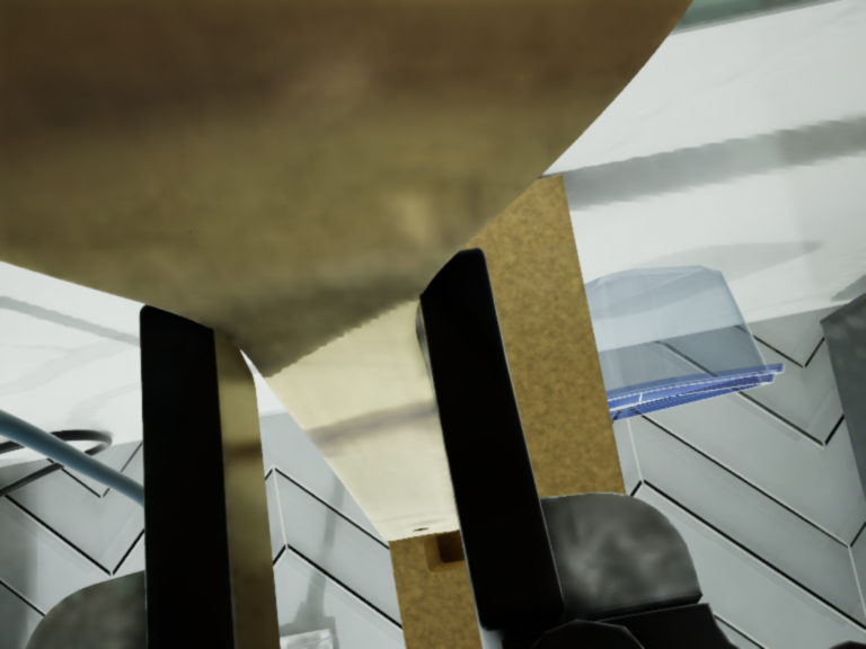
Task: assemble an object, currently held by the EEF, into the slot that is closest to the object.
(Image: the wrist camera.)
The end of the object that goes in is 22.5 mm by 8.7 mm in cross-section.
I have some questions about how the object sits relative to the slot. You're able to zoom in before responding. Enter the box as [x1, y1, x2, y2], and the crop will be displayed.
[300, 379, 570, 649]
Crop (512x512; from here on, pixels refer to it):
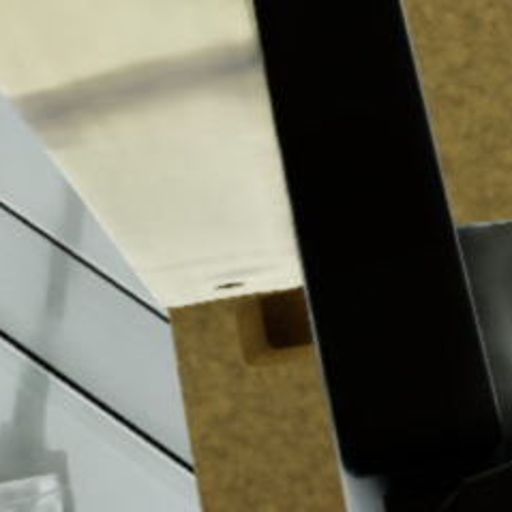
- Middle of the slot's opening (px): (314, 321)
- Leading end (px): (231, 270)
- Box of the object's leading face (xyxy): [164, 236, 299, 306]
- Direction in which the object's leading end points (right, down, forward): [0.04, 0.31, 0.95]
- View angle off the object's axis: 8°
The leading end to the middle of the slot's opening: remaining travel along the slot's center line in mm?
Unclear from nearly end-on: probably 17 to 51 mm. A look from the side would settle it.
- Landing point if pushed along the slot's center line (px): (253, 262)
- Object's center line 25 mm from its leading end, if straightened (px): (208, 278)
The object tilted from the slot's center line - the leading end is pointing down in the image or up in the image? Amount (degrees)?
10° down
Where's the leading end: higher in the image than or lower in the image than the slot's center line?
Higher
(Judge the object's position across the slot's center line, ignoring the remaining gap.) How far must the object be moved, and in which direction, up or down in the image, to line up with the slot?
9.4 mm down
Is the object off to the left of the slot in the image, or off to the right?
It's off to the left.
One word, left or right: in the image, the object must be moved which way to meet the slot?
right
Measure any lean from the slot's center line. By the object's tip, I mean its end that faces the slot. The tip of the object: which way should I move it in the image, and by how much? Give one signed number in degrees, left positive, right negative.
-4°
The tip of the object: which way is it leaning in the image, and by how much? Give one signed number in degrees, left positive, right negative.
4°
